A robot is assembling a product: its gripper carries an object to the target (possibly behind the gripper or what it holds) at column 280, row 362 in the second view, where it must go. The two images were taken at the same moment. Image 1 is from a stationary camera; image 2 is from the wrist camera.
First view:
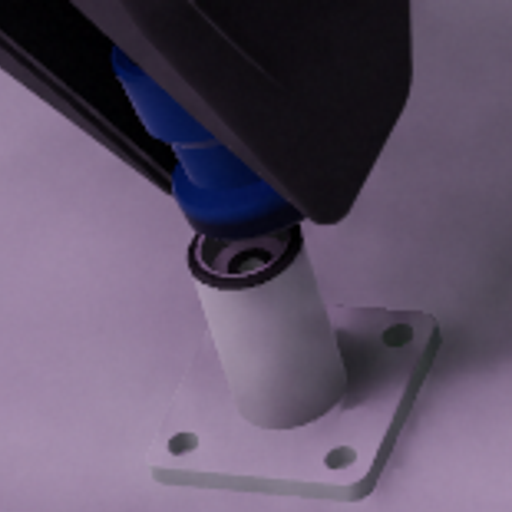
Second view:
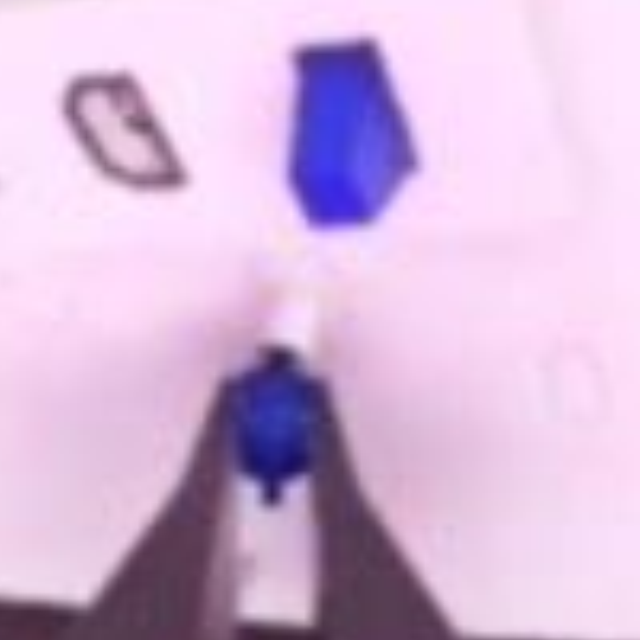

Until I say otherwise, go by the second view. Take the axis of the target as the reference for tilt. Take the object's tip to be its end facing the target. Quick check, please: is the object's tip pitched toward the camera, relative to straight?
No
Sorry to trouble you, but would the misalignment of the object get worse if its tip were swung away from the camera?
Yes
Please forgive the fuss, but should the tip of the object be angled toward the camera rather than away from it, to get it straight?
Yes
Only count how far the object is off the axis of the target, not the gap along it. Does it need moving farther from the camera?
No.
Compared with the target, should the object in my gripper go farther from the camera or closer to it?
It should go closer to the camera.
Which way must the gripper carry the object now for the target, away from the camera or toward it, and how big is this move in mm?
Toward the camera, 4 mm.
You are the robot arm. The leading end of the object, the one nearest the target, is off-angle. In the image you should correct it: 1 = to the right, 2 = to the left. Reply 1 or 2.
1
